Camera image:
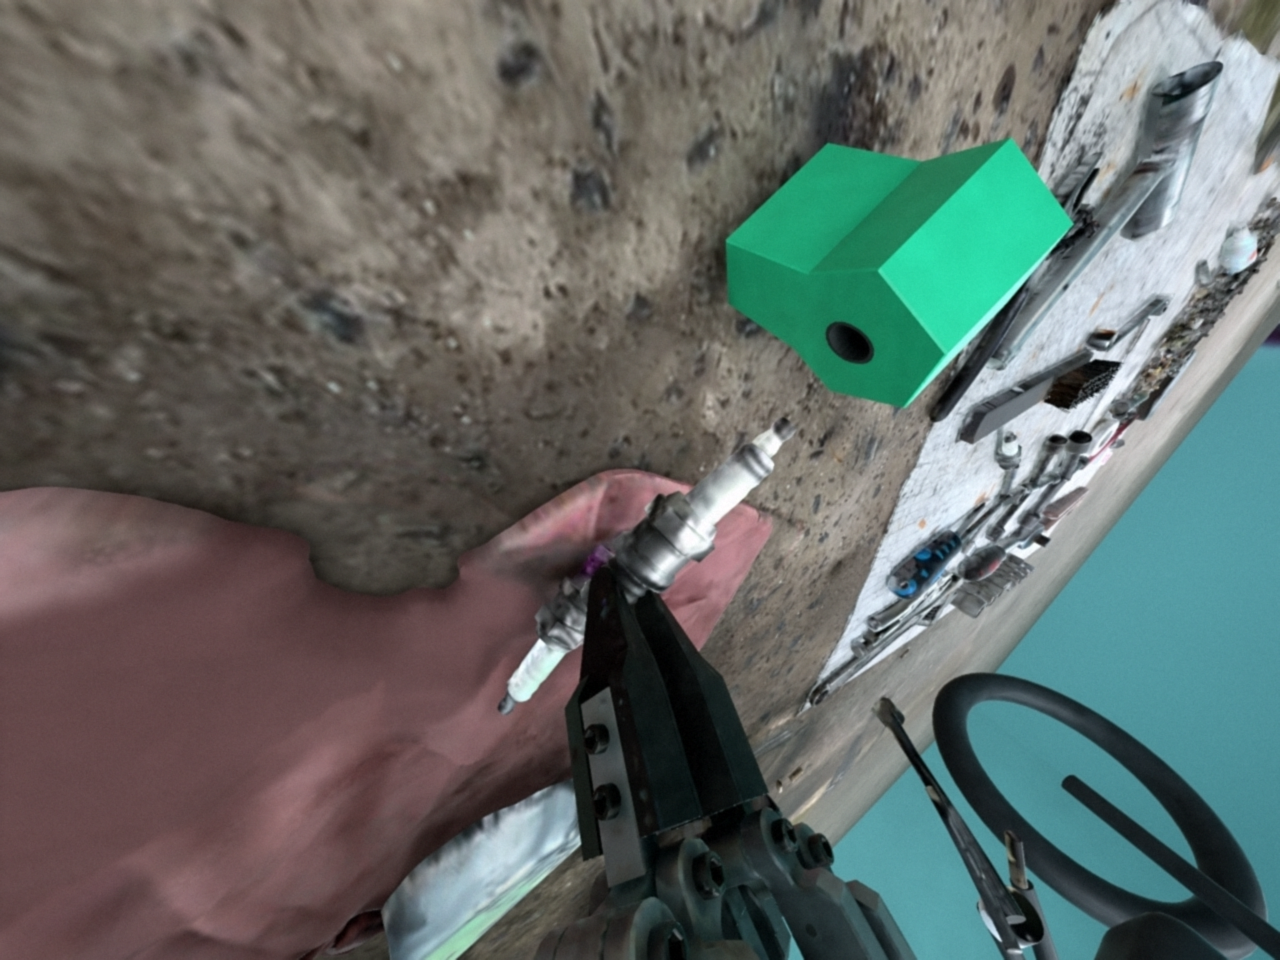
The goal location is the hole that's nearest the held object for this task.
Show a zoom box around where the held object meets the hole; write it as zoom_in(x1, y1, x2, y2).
zoom_in(670, 270, 990, 590)
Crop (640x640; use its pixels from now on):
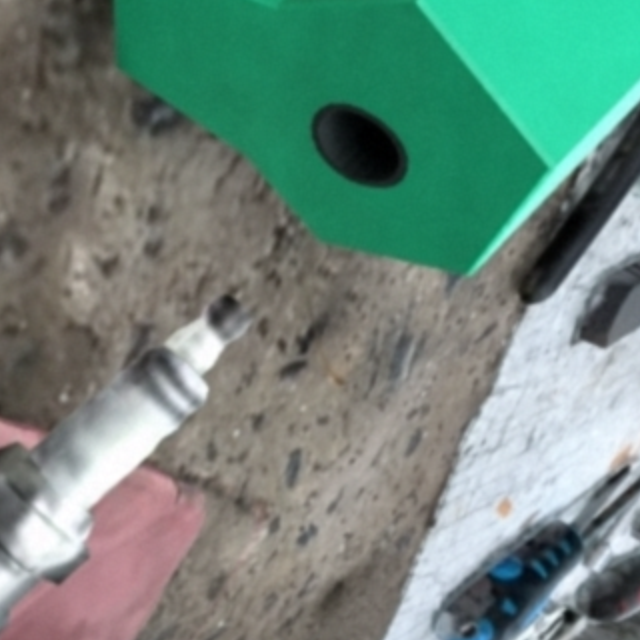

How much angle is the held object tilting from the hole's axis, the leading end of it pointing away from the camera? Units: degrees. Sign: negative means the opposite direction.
-11

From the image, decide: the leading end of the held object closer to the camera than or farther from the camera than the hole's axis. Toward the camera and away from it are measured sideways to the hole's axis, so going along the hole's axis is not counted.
closer

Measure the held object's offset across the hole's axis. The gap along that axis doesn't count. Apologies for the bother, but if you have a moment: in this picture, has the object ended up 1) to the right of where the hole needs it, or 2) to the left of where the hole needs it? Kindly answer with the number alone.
1

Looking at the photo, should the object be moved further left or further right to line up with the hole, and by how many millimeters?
Further left, 3.9 mm
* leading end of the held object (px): (237, 306)
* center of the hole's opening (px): (357, 147)
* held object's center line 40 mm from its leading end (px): (32, 510)
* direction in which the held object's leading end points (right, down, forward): [0.69, -0.71, -0.12]
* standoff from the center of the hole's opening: 33.4 mm
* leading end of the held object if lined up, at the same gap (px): (203, 301)
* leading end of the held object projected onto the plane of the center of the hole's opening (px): (400, 142)
